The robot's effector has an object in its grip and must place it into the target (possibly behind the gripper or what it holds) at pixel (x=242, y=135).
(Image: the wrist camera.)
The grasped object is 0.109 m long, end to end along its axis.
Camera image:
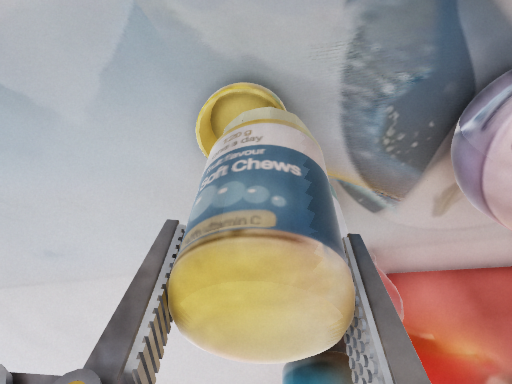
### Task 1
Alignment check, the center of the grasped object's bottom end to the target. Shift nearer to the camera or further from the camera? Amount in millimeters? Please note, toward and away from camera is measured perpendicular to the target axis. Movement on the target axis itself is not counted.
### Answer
further, 1.9 mm
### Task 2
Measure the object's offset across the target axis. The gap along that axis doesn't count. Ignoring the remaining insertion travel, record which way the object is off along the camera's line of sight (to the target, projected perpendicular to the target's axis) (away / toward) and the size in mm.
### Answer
Toward, 1.9 mm
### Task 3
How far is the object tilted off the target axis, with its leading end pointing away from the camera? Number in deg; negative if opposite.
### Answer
-5
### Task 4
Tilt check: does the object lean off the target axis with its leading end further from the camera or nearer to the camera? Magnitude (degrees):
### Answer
nearer, 5°
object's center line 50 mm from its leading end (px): (264, 208)
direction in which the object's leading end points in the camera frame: [0.05, -0.65, 0.76]
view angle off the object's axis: 33°
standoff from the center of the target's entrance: 19.0 mm
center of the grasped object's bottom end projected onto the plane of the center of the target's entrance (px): (266, 135)
